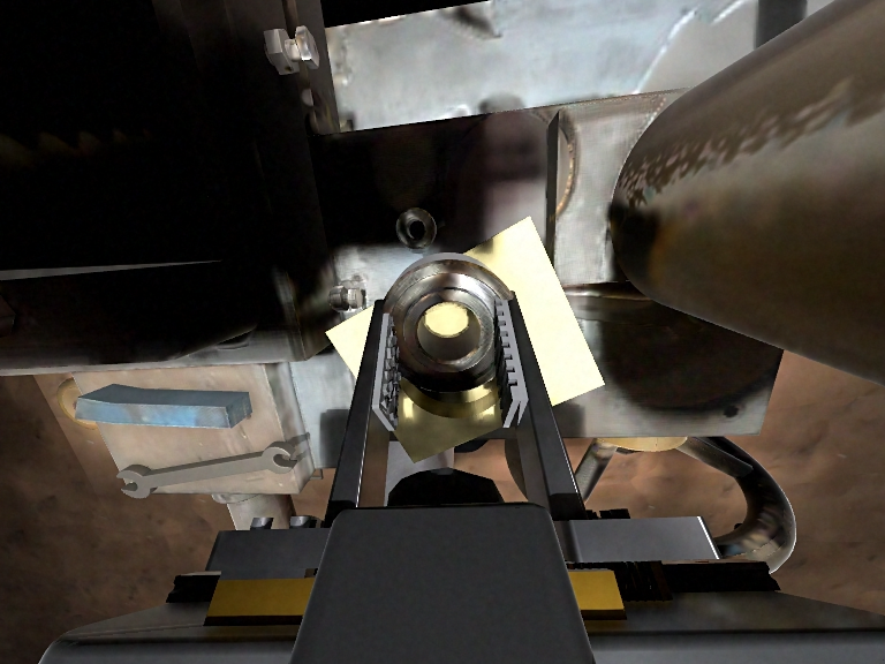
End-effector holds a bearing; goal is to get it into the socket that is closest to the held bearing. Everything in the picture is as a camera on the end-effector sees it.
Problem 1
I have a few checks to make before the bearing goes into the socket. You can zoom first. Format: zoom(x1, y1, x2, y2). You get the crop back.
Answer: zoom(280, 110, 750, 580)
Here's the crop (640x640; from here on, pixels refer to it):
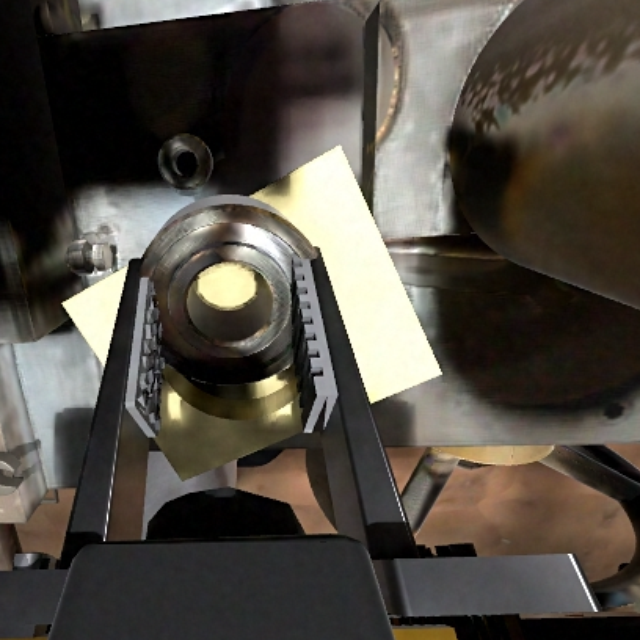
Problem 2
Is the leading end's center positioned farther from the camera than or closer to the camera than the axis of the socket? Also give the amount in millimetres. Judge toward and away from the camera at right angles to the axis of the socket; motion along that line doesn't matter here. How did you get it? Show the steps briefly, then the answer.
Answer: Leading end at x=227, y=277, socket at x=235, y=349
Gap along the axis ≈ 3.3 mm
Pushed straight in, it lands at x=228, y=275
Its miss has a component of 72.0 px closer to the camera
Scale that way ≈ 2.91 px/mm
Offset = 72.0 / 2.91 = 24.7 mm
So: Closer, 24.7 mm
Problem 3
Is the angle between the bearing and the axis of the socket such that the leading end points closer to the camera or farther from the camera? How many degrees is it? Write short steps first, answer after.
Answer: Leading end at x=227, y=277
20 mm back along its center line: x=229, y=302
If it were straight, that would be at x=223, y=295
The difference has a component of 6.3 px farther from the camera
At about 3.72 px/mm, that's 6.3 / 3.72 = 1.7 mm
Its rear end leans asin(1.7 / 20) = 5° that way, so its leading end points closer to the camera
So: Closer, 5°
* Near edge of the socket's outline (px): x=248, y=271
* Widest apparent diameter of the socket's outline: 162 px
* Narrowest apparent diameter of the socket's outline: 149 px
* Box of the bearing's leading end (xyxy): [147, 194, 309, 349]
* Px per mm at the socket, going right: 3.0
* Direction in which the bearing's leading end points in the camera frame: [-0.01, -0.37, 0.93]
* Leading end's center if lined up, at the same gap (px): x=235, y=353
